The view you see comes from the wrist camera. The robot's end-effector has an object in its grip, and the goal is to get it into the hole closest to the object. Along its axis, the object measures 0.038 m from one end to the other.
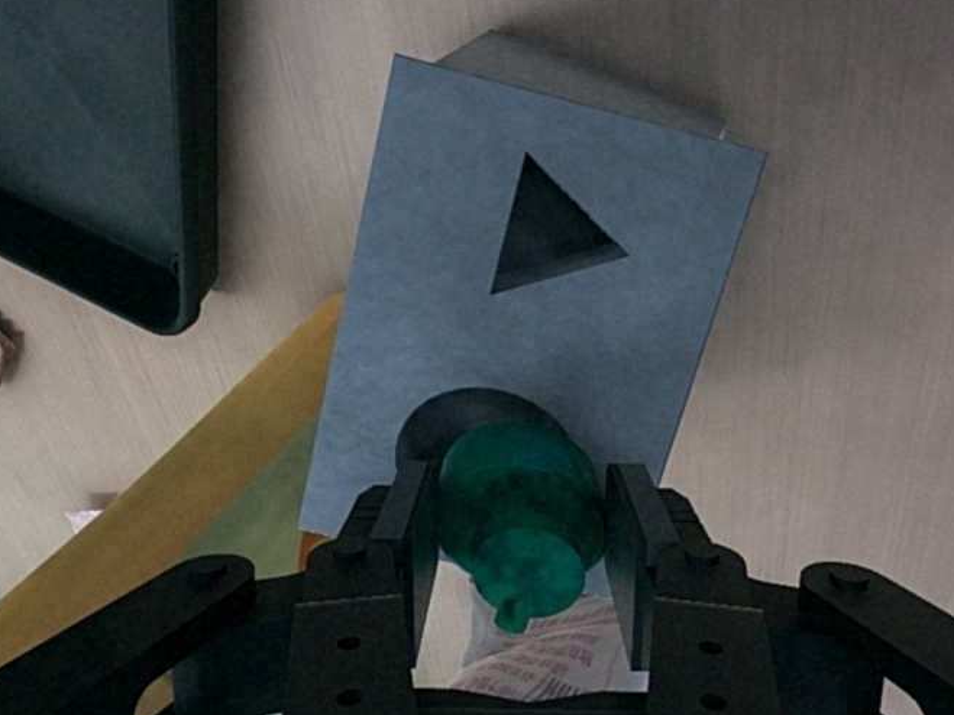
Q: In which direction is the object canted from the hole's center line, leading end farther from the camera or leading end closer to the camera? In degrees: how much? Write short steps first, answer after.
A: If it were straight, the object would be seen about 24° from end-on
It's seen about 25° from end-on
Its back end leans 25 - 24 = 1° farther from the camera, so its leading end points closer to the camera
=> 1° closer
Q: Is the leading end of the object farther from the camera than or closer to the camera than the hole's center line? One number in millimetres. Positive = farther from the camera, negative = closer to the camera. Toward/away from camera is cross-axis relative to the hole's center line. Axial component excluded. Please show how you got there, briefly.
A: Leading end at x=521, y=485, hole at x=487, y=463
Gap along the axis ≈ 0.3 mm
Pushed straight in, it lands at x=521, y=484
Its miss has a component of 21.5 px farther from the camera
Scale that way ≈ 4.29 px/mm
Offset = 21.5 / 4.29 = 5.0 mm
=> 5.0
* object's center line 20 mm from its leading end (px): x=524, y=529
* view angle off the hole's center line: 23°
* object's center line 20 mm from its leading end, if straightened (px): x=524, y=528
